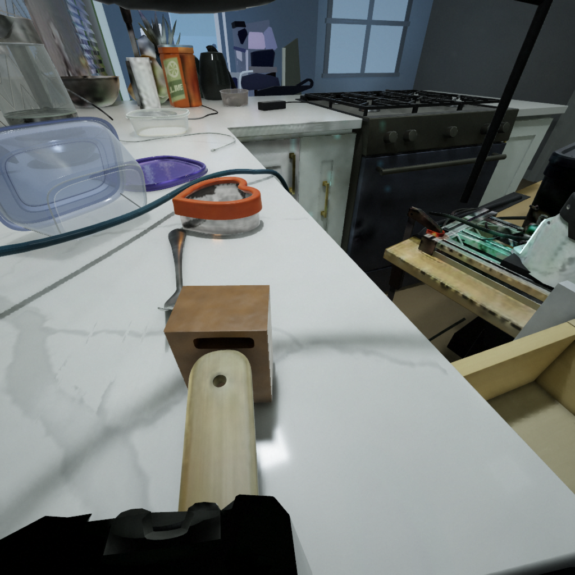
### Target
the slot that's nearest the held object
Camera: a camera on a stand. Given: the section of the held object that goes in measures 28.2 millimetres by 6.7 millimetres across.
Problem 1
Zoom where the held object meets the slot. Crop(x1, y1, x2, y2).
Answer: crop(120, 320, 300, 500)
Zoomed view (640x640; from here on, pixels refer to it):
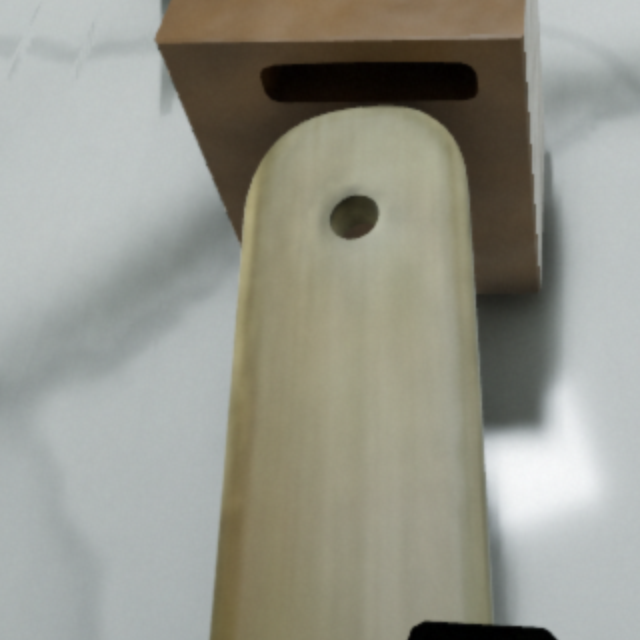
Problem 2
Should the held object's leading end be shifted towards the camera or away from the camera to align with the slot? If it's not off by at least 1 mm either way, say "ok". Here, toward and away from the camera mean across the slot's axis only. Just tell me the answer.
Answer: Towards
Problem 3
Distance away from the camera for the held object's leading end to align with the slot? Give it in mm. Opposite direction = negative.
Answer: -4.0
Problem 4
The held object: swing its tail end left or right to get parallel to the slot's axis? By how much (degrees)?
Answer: Left, 8°
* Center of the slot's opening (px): (369, 82)
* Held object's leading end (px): (359, 115)
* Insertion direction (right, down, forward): [-0.02, -0.63, 0.77]
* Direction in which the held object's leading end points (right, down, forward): [-0.17, -0.64, 0.75]
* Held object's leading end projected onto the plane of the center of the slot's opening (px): (363, 99)
